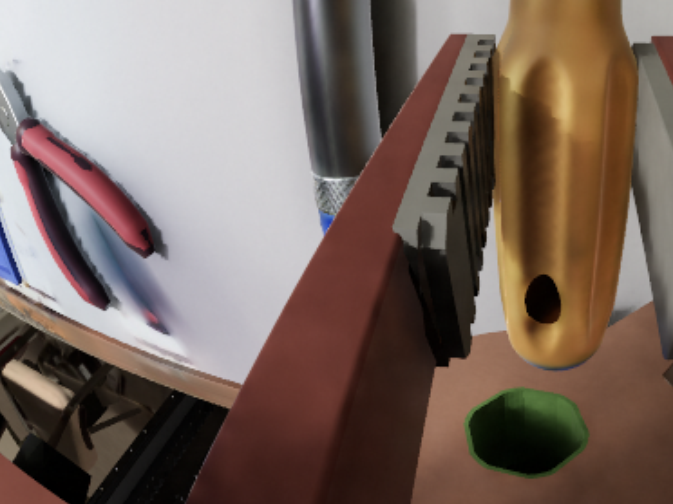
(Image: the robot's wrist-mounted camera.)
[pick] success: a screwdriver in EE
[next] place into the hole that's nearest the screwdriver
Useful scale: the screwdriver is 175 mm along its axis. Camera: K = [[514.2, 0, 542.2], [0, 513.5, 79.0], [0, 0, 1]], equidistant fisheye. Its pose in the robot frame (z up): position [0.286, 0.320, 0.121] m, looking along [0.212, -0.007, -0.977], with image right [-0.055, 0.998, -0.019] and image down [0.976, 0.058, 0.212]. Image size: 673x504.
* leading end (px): (555, 350)
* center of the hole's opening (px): (525, 429)
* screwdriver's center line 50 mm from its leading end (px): (564, 87)
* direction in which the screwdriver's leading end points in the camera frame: [-0.01, 0.97, 0.26]
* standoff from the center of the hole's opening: 15.1 mm
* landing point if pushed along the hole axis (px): (554, 403)
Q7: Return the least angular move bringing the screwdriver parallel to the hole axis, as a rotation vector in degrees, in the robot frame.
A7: [0, -3, 1]
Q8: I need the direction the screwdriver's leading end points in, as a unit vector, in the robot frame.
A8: [1.00, 0.04, -0.05]
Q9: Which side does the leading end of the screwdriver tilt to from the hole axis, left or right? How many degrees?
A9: left, 1°
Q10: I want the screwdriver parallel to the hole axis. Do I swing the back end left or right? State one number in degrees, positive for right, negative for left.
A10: -1
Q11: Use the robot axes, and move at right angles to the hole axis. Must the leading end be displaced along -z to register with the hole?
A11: no
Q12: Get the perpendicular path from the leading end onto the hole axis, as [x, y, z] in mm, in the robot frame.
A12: [0.3, -5.4, 7.3]
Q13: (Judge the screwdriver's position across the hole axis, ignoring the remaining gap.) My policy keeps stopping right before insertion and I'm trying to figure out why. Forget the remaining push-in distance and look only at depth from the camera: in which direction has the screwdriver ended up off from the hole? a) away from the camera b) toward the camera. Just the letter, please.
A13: a
